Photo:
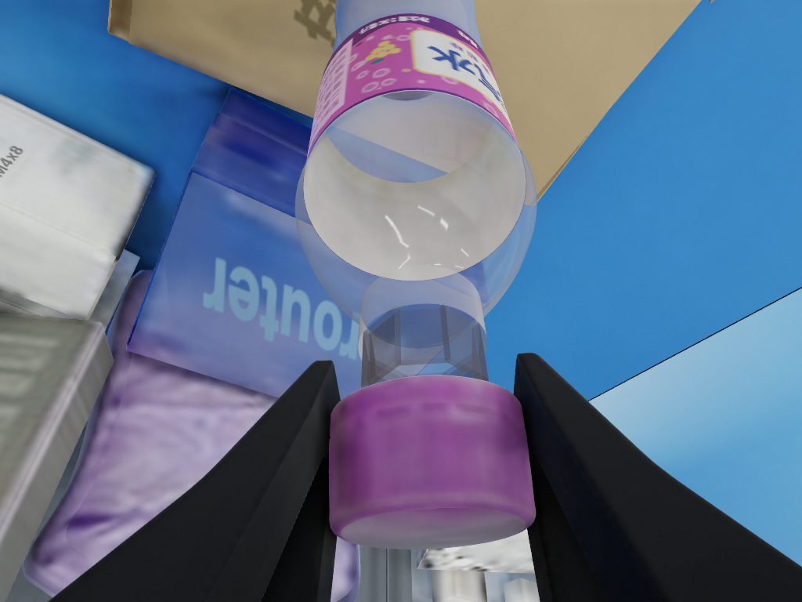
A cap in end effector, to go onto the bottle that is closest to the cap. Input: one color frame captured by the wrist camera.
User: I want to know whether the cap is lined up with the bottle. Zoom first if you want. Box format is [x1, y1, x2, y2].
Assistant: [220, 162, 660, 602]
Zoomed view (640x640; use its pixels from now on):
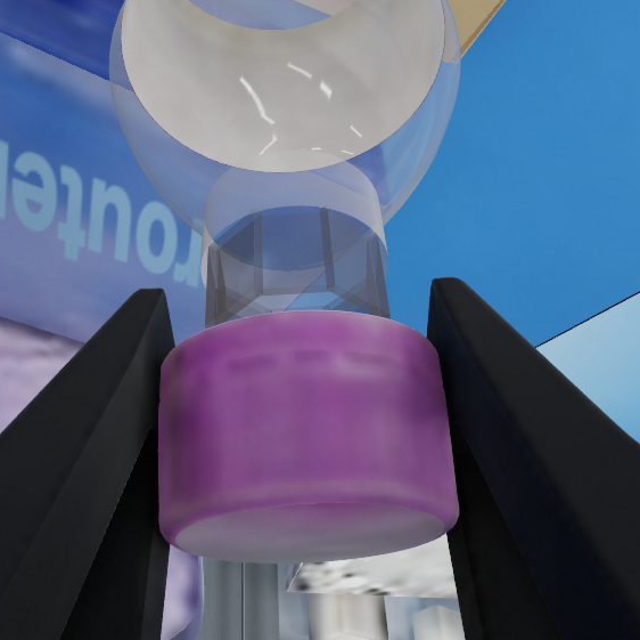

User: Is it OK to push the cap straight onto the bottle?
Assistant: Not yet. Tilt the cap's rear end 10° to the near side, pivoting on its leading end. Shift the cap 11 mm to the far side. Then push it straight on.

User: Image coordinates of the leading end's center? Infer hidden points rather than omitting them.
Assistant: [298, 371]

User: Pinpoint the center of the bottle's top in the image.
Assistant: [298, 342]

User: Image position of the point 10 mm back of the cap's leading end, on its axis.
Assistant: [304, 464]

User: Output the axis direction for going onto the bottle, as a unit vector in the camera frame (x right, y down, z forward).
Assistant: [-0.02, -0.72, 0.70]

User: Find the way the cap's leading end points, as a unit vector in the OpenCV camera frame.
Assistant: [-0.04, -0.82, 0.57]

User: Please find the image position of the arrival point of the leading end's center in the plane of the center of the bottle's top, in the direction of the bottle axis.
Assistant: [294, 291]

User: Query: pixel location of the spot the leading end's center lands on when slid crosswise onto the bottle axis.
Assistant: [303, 419]

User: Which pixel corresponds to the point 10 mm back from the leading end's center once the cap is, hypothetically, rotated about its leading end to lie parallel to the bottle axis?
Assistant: [303, 457]

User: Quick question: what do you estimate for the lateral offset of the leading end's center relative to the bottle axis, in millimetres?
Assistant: 11
